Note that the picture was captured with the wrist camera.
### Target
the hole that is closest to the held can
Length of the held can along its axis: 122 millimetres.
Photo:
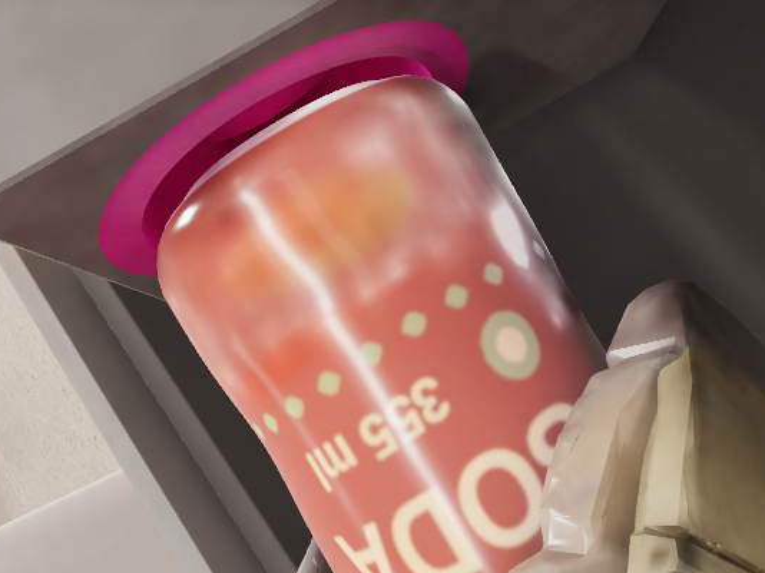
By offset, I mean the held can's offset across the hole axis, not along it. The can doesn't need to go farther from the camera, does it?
Yes, it does.
